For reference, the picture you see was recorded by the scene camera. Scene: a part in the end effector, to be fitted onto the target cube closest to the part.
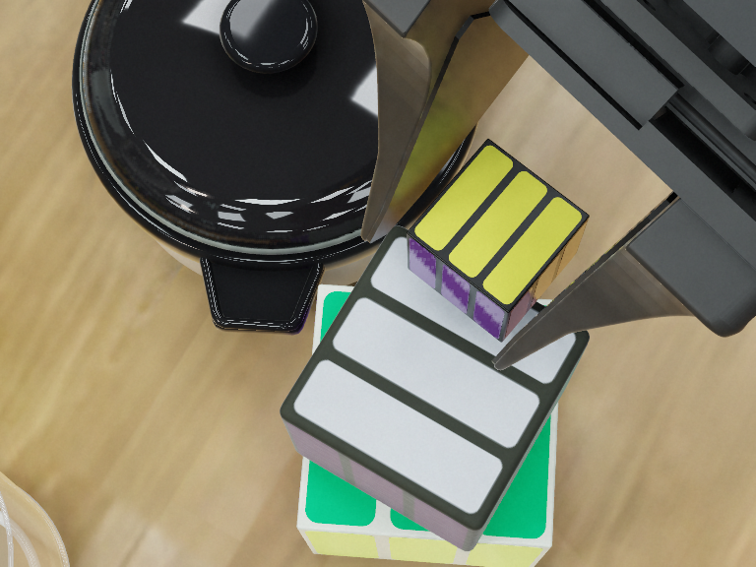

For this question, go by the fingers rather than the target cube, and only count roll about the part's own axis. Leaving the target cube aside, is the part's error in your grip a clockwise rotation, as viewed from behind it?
No

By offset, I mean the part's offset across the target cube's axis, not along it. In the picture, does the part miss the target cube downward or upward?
It misses upward in the picture.

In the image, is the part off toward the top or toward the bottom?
Top

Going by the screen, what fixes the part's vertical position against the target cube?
Bring it lower

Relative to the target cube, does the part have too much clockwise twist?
Yes.

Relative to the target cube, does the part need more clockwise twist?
No.

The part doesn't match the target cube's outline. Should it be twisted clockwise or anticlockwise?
anticlockwise

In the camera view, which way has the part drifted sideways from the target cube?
To the right
